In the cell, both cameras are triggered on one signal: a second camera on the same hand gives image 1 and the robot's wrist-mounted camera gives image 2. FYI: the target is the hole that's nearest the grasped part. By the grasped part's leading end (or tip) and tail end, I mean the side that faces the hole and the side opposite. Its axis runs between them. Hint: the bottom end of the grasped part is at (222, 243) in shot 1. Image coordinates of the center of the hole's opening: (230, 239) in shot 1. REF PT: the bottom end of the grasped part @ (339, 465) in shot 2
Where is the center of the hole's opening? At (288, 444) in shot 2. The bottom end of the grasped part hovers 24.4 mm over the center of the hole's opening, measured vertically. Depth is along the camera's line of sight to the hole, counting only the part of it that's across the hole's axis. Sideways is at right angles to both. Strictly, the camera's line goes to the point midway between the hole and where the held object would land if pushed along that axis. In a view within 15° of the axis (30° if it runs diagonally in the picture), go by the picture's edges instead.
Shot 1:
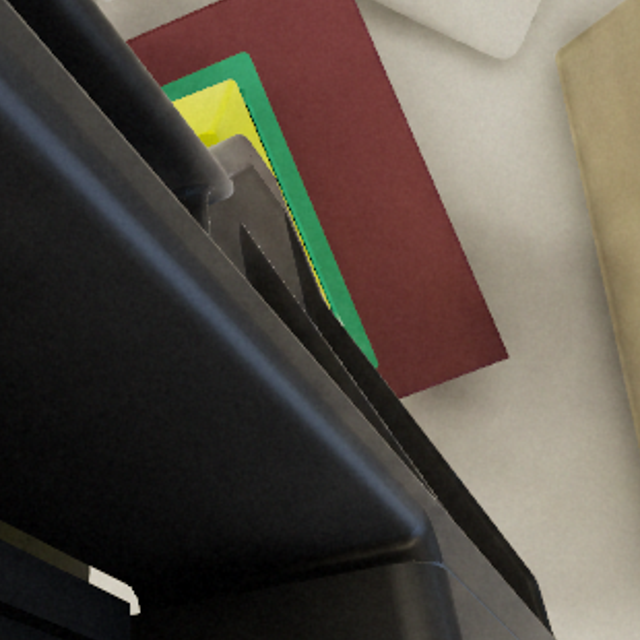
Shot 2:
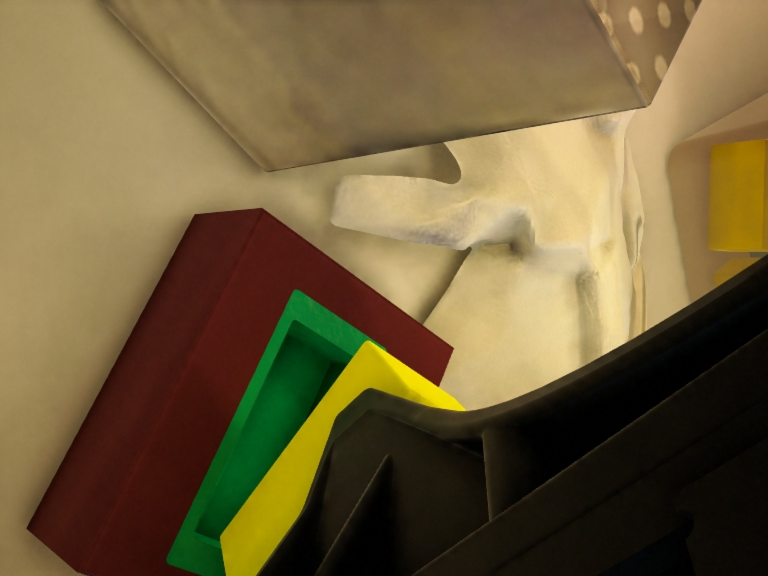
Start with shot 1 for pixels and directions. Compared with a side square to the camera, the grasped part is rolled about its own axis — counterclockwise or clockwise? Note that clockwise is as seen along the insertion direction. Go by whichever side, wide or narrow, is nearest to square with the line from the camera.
Counterclockwise
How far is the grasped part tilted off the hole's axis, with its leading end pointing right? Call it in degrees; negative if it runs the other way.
3.8
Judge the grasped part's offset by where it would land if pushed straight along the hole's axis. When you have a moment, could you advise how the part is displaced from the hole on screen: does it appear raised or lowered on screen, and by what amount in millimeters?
Lowered, 1.5 mm
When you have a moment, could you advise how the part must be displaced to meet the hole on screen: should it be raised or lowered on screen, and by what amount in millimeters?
Raised, 1.5 mm
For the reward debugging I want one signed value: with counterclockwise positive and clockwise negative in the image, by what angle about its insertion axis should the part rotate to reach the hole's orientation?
1.6°
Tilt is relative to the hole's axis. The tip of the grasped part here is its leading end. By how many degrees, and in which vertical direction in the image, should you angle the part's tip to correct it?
26.5° down
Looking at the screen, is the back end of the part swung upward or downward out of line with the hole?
downward
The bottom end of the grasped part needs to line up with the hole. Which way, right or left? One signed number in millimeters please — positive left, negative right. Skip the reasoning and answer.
-0.6
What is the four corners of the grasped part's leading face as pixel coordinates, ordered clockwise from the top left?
(89, 133), (234, 76), (348, 348), (211, 385)
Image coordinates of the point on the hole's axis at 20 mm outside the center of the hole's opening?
(226, 236)
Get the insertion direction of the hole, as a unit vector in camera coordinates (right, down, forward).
[0.13, 0.05, 0.99]
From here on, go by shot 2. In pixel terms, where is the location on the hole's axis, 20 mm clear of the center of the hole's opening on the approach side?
(333, 459)
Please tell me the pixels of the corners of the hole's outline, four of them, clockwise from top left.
(293, 318), (370, 367), (283, 571), (190, 537)
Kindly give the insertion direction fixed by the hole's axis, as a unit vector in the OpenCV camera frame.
[-0.66, -0.03, 0.75]
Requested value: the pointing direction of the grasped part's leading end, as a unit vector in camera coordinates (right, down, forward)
[-0.29, -0.26, 0.92]
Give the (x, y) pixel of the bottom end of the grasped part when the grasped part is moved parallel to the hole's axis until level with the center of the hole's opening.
(283, 447)
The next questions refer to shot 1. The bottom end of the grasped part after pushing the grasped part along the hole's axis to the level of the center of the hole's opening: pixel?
(228, 245)
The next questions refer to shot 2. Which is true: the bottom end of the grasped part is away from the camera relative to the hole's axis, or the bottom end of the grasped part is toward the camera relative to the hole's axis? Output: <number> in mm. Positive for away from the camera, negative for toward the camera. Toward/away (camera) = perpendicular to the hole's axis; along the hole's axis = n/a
-1.2
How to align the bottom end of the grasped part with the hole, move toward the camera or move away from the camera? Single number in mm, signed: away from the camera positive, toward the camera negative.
1.2
